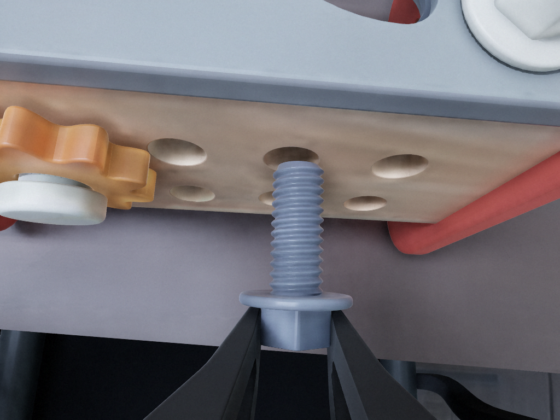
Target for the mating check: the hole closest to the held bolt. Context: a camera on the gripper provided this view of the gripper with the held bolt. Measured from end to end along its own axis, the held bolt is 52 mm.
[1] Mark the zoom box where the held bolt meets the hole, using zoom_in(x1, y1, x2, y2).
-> zoom_in(150, 80, 440, 370)
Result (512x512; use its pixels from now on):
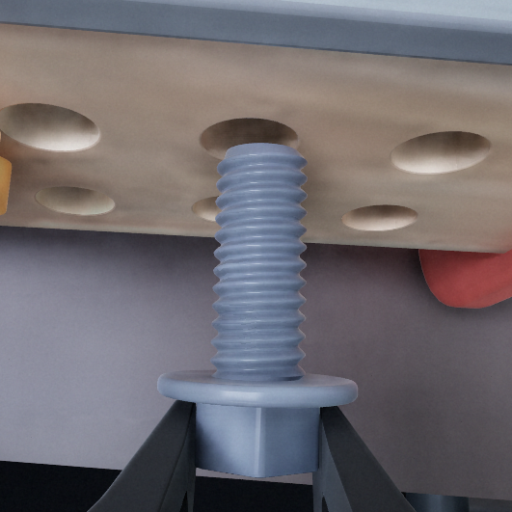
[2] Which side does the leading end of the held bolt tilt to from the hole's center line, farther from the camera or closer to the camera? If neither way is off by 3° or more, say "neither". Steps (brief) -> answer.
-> If it were straight, the held bolt would be seen about 64° from end-on
It's seen about 74° from end-on
Its tail end leans 74 - 64 = 10° farther from the camera, so its leading end points closer to the camera
So: closer
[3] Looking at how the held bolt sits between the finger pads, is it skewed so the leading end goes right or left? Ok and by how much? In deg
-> 0°
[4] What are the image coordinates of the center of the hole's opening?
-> [249, 141]
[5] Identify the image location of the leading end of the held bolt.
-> [265, 153]
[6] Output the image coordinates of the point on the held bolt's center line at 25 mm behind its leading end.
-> [261, 295]
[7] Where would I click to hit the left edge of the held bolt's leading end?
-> [224, 152]
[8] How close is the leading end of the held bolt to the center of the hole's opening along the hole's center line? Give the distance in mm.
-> 2.2 mm
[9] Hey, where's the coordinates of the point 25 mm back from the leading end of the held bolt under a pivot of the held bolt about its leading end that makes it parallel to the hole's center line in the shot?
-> [263, 291]
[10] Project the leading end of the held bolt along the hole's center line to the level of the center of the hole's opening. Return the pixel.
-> [265, 142]
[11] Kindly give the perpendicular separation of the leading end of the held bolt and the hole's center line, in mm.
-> 2.8
